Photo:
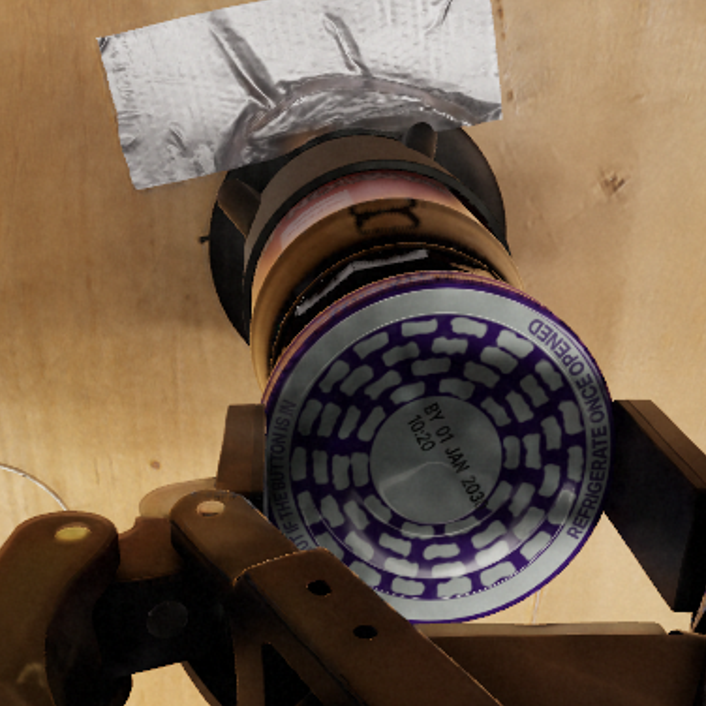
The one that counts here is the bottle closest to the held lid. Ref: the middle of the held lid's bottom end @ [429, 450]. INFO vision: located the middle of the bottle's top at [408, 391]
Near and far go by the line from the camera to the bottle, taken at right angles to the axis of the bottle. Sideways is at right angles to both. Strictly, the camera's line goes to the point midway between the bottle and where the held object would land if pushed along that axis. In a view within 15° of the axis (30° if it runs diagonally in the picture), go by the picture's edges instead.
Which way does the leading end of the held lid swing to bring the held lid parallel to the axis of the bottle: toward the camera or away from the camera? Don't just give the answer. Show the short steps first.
If it were straight, the held lid would be seen about 28° from end-on
It's seen about 19° from end-on
Its tail end leans 28 - 19 = 9° toward the camera, so its leading end points away from the camera
Answer: toward

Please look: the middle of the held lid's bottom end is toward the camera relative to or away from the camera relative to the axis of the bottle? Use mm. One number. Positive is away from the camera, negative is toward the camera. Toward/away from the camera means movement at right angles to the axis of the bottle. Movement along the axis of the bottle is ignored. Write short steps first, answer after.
Leading end at [429, 450], bottle at [408, 391]
Gap along the axis ≈ 33.2 mm
Pushed straight on, it lands at [406, 385]
Its miss has a component of 6.2 px toward the camera
Scale that way ≈ 4.09 px/mm
Offset = 6.2 / 4.09 = 1.5 mm
Answer: -1.5

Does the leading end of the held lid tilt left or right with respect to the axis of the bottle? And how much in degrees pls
left, 4 degrees

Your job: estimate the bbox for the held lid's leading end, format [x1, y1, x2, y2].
[253, 270, 606, 610]

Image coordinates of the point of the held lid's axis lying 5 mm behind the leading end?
[433, 457]

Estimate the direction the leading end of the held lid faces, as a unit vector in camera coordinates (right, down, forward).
[-0.01, -0.30, 0.96]

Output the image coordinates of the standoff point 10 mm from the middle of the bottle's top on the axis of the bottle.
[414, 409]
